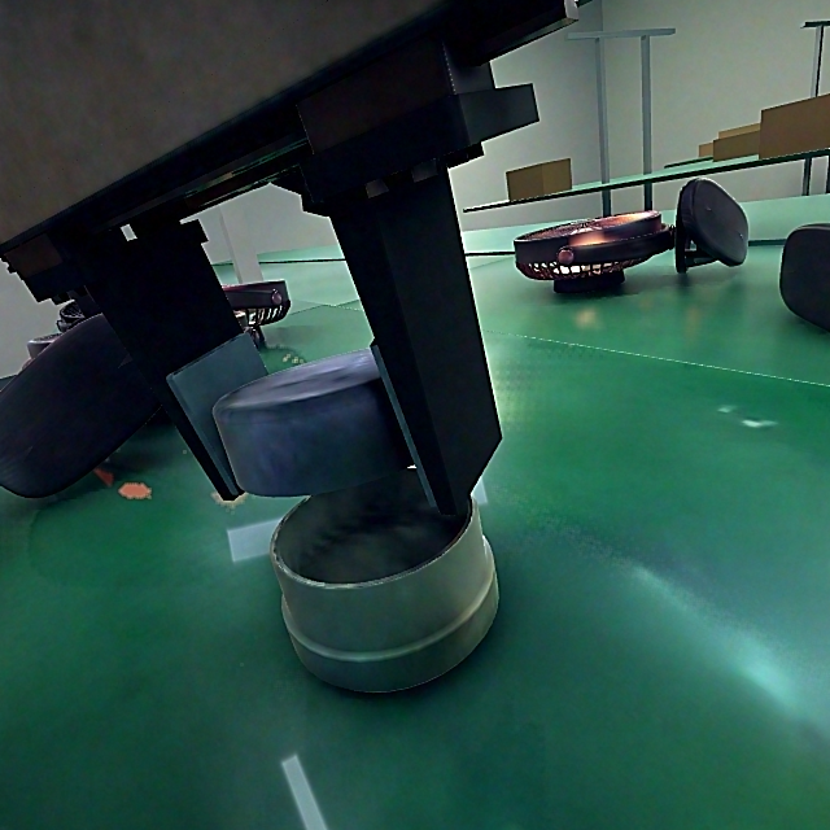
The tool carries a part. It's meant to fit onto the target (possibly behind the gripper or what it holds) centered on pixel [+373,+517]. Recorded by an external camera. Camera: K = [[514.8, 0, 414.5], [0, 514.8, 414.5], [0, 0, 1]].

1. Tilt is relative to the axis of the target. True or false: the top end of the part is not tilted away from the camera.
False

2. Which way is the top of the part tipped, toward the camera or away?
away

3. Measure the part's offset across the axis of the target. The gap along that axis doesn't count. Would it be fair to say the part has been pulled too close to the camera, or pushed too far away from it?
pushed

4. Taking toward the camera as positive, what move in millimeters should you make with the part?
4.0 mm

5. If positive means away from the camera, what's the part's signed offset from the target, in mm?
+4.0 mm
